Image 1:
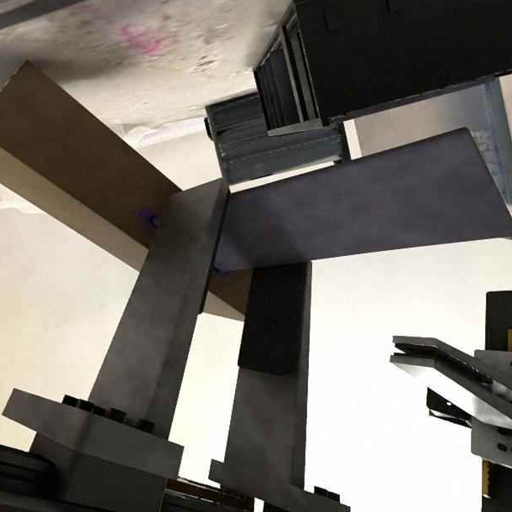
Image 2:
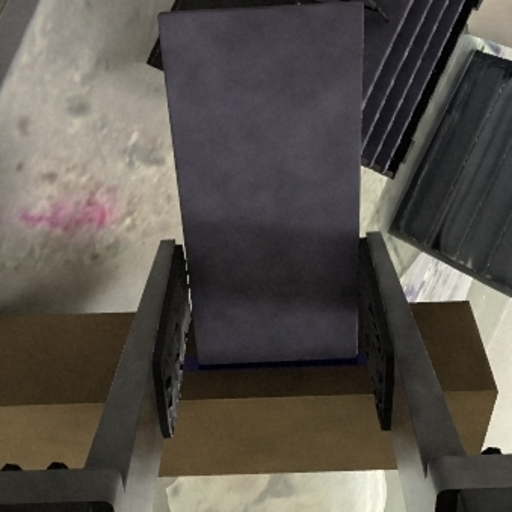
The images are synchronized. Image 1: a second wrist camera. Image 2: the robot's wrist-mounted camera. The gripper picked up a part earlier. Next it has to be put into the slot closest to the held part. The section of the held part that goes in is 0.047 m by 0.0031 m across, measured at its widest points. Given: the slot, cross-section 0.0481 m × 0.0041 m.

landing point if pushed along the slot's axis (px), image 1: [187, 245]

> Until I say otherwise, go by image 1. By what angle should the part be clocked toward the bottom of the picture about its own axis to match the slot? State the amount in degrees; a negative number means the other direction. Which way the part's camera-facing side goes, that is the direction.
-1
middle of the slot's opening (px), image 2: [277, 361]

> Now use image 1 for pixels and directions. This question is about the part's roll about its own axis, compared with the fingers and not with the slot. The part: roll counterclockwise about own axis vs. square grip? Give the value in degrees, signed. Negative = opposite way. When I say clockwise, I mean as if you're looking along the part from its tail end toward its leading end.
1

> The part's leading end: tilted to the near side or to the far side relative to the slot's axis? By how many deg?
near side, 4°
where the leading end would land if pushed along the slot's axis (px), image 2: [277, 361]
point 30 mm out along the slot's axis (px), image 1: [238, 247]

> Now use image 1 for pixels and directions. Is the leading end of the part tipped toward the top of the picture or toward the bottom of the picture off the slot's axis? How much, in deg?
down, 9°

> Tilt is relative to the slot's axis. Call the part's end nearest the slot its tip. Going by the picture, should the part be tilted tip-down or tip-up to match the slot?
tip-up
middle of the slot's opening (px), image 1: [187, 245]
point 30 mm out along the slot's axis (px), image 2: [275, 294]
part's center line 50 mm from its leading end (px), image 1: [289, 226]
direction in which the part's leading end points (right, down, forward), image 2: [0.04, 0.90, 0.43]
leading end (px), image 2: [277, 359]
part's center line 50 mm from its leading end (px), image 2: [270, 217]
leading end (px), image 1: [189, 245]
